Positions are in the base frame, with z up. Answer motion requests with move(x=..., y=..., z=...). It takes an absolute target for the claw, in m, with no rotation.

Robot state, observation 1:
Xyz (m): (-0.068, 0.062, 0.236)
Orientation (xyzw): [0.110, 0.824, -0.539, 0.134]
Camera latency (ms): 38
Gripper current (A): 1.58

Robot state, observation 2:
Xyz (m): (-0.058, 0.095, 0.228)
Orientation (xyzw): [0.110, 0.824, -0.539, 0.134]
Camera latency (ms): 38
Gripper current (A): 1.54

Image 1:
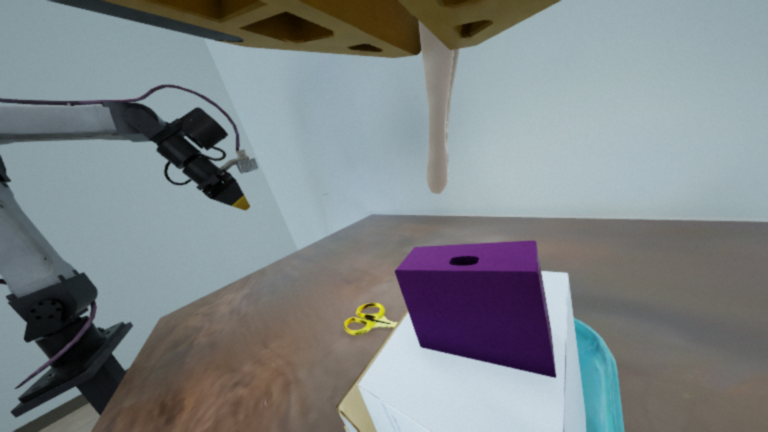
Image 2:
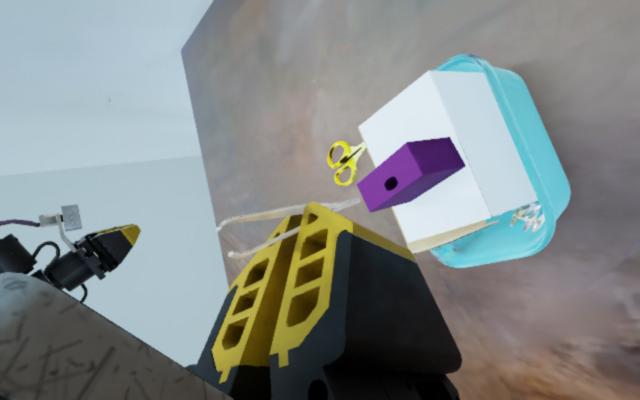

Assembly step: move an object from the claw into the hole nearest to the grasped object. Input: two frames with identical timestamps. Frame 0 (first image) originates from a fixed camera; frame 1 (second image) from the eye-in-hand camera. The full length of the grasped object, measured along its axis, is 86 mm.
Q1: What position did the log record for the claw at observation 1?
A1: (-0.068, 0.062, 0.236)
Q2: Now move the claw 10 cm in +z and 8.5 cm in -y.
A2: move(x=-0.058, y=0.010, z=0.328)
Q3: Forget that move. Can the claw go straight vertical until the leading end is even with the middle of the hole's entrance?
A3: move(x=-0.058, y=0.095, z=0.202)
